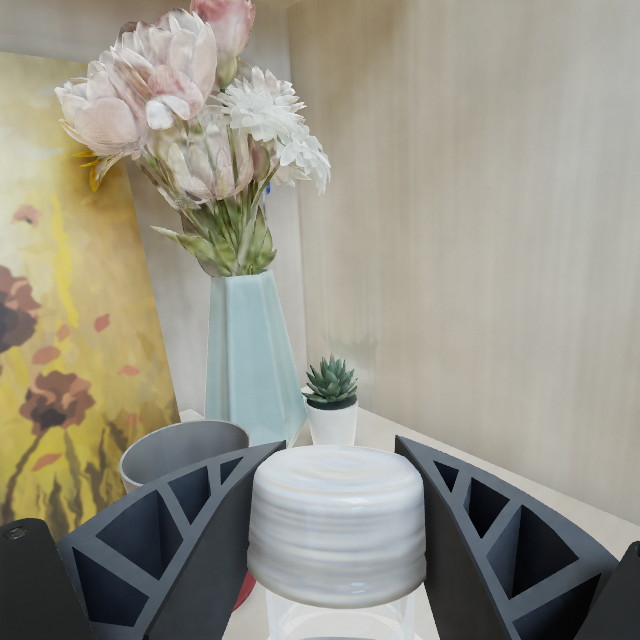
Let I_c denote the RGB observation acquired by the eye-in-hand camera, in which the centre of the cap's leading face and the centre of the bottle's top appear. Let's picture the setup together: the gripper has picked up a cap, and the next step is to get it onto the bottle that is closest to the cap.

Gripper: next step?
Swing the cap's top 4° to the left and 16° nearer to the camera, pivoting on its leading end. Shift the cap 1.9 mm further from the camera. Then push it straight on.

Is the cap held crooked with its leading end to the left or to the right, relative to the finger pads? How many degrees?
0°

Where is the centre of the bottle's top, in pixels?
(339, 591)

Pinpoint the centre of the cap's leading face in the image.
(336, 556)

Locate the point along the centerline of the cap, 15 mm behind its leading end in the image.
(338, 489)

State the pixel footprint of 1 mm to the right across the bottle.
4.2

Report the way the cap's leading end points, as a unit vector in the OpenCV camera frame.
[-0.02, 1.00, -0.03]

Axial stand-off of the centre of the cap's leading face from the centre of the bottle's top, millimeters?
11.8 mm

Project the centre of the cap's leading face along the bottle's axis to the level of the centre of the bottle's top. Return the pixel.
(339, 598)

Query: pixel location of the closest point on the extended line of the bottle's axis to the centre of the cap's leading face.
(337, 549)

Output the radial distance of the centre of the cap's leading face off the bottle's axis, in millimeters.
1.9

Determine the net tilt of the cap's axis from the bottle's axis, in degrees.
17
